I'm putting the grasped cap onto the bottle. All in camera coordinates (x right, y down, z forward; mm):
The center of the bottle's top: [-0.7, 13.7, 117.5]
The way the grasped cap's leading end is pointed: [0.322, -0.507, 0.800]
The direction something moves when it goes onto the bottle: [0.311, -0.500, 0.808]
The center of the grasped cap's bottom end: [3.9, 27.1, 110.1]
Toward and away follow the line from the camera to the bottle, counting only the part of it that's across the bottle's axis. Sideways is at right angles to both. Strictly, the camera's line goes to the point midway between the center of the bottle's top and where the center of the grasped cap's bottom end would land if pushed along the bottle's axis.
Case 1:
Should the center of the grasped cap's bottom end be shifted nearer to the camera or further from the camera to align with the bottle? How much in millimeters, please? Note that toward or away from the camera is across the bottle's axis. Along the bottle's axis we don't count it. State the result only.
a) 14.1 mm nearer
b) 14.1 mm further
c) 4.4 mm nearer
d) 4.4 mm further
c
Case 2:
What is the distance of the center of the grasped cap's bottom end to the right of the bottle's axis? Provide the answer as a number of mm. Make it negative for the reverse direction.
10.4
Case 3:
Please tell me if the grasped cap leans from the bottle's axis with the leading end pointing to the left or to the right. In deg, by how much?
0 deg
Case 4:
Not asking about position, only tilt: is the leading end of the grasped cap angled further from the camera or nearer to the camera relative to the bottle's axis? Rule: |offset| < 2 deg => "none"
none
